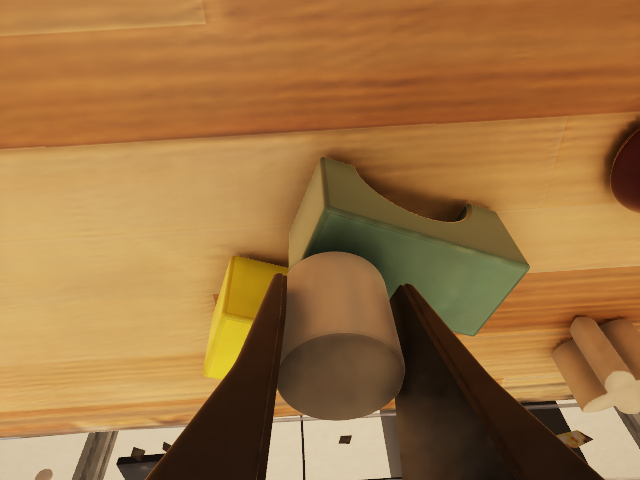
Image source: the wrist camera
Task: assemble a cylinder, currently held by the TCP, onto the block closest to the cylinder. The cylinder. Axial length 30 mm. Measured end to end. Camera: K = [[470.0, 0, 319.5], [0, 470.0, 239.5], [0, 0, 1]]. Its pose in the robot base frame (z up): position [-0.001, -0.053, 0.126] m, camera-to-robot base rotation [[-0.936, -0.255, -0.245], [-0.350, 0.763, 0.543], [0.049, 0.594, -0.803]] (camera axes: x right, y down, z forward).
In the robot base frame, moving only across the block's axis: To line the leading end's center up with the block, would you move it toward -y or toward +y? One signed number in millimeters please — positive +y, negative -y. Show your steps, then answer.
Move to the right ≈ 21.1 mm, along [-0.84, -0.54, 0.00]
Move further from the camera ≈ 3.3 mm, along [-0.54, 0.84, 0.00]
y: 21.1 × -0.54 + 3.3 × 0.84 = -8.6 mm
So: -8.6

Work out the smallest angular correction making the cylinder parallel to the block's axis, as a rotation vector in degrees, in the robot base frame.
[-4, -2, 0]

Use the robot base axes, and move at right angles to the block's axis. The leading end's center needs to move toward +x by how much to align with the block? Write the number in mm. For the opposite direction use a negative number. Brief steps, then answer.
Move to the right ≈ 21.1 mm, along [-0.84, -0.54, 0.00]
Move further from the camera ≈ 3.3 mm, along [-0.54, 0.84, 0.00]
x: 21.1 × -0.84 + 3.3 × -0.54 = -19.5 mm
So: -19.5

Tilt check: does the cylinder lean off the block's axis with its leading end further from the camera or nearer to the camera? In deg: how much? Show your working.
If it were straight, the cylinder would be seen about 43° from end-on
It's seen about 39° from end-on
Its tail end leans 43 - 39 = 4° nearer to the camera, so its leading end points further from the camera
So: 4° further

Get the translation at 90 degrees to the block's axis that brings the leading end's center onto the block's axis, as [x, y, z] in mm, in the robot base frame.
[-19.6, -8.6, 0.0]

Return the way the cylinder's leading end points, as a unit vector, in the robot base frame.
[-0.04, 0.07, -1.00]
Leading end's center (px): (332, 294)
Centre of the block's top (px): (409, 281)
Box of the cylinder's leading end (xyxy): [279, 249, 385, 333]
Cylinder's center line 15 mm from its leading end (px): (336, 332)
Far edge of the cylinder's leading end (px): (342, 332)
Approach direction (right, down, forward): [-0.05, -0.59, 0.80]
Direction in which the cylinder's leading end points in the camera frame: [-0.03, -0.53, 0.85]
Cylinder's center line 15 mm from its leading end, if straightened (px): (337, 336)
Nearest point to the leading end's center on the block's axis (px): (411, 288)
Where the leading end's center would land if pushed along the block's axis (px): (332, 287)
